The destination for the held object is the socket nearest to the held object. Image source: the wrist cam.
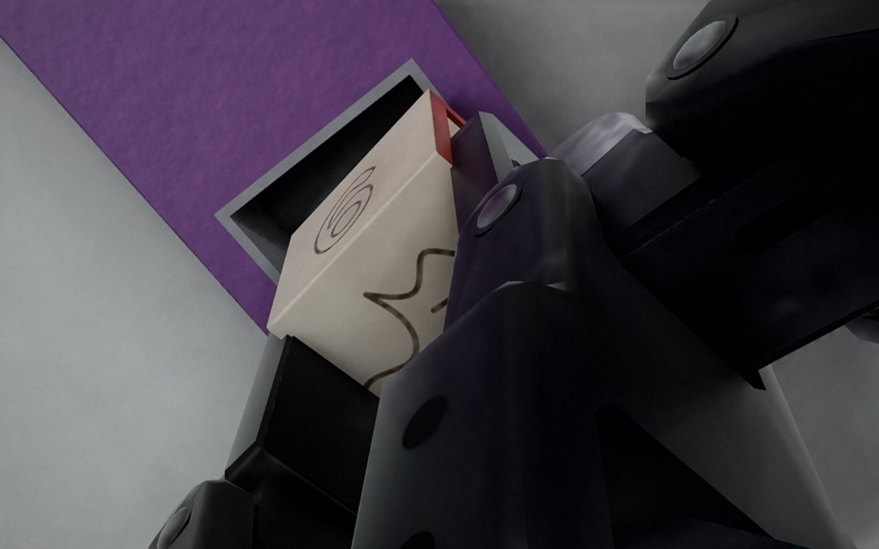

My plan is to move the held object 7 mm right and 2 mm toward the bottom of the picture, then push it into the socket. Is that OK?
Not yet. That move goes the wrong way. Swing the held object's rear end 7 degrees toward the top of the picture, pivoting on its leading end. Roll it 10 degrees clockwise, as seen from its rear end. Move the held object 7 mm left and 2 mm toward the bottom of the picture. Then push it straight in.
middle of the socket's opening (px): [388, 232]
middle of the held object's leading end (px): [431, 225]
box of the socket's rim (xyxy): [229, 72, 544, 376]
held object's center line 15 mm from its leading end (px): [436, 265]
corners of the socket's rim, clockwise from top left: [229, 216], [411, 72], [544, 247], [368, 376]
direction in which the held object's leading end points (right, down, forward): [-0.05, -0.42, 0.91]
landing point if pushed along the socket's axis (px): [431, 217]
